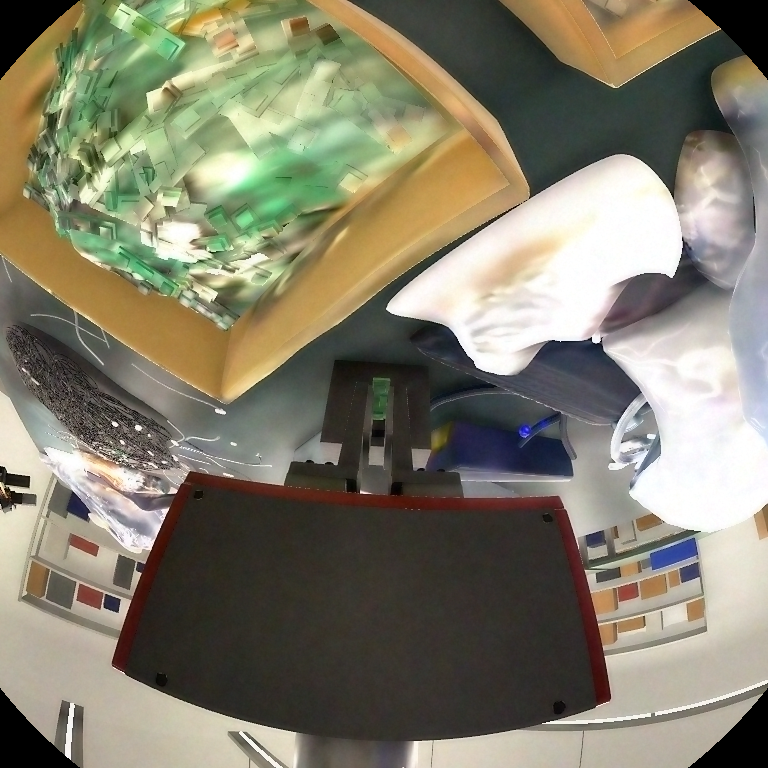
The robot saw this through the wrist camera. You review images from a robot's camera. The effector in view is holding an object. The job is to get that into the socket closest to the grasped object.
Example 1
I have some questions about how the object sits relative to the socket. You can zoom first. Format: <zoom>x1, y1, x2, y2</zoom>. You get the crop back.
<zoom>340, 350, 440, 450</zoom>
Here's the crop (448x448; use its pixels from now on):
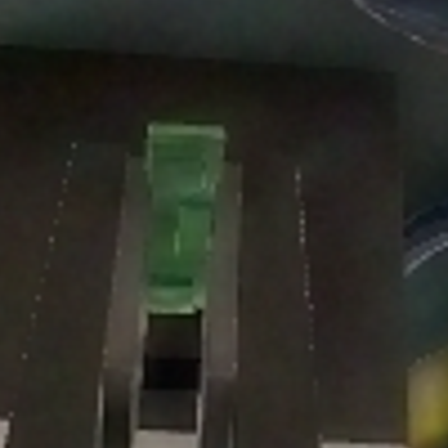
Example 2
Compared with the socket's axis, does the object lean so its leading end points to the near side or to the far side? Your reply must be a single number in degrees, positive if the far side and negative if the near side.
3
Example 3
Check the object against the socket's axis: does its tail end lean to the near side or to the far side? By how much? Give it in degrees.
3 deg to the near side
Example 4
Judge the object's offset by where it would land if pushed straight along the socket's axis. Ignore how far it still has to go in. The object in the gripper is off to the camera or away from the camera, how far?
Away from the camera, 1.7 mm.
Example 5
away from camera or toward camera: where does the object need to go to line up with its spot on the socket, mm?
toward camera, 1.7 mm
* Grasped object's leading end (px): (175, 306)
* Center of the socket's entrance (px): (171, 373)
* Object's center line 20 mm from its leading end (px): (180, 229)
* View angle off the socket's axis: 29 deg
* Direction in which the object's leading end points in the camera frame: [-0.04, 0.57, 0.82]
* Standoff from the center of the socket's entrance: 15.3 mm
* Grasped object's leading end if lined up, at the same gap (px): (175, 317)
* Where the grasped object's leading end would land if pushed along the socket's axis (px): (171, 363)
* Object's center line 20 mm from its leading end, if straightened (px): (181, 221)
